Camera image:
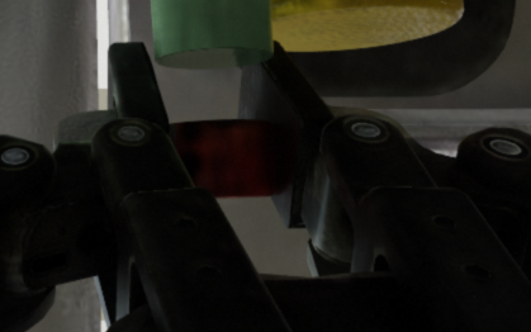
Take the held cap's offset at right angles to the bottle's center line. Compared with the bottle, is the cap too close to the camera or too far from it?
Too far
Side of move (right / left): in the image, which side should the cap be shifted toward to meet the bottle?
Right
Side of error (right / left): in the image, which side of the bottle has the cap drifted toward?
Left
